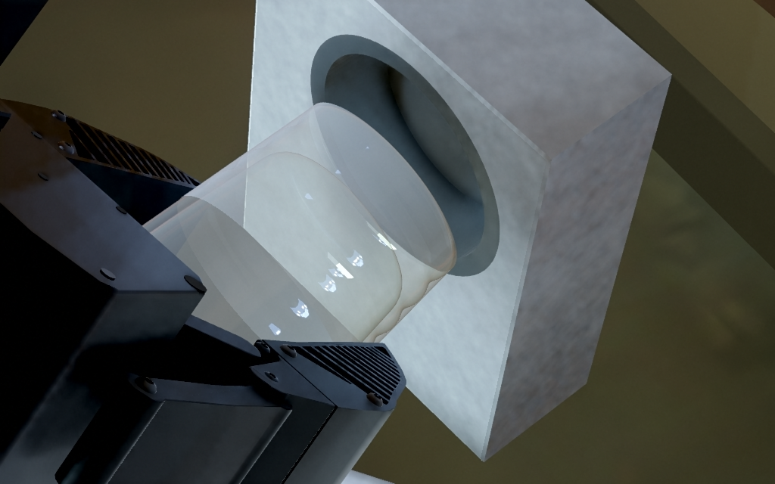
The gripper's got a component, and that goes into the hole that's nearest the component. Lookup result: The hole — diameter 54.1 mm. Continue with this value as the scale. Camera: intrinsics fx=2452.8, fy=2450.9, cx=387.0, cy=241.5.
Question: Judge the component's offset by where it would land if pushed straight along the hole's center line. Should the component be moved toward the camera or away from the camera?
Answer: toward the camera
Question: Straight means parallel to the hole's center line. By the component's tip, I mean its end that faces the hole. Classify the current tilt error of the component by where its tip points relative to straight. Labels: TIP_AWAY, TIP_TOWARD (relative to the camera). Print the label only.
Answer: TIP_TOWARD
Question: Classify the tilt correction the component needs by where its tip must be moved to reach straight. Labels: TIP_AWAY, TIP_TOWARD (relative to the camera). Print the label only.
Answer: TIP_AWAY
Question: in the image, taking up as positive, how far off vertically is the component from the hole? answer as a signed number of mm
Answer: -3.0 mm
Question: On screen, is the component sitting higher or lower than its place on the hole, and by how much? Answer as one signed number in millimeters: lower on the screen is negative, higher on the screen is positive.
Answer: -3.0 mm
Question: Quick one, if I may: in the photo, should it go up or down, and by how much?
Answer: Up, 3.0 mm
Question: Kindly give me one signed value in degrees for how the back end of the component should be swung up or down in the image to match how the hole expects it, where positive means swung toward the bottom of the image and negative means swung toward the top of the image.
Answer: -6°
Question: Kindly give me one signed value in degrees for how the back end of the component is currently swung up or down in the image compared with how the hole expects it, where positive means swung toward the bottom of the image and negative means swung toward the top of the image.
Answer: +6°
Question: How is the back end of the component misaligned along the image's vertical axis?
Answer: Tilted down
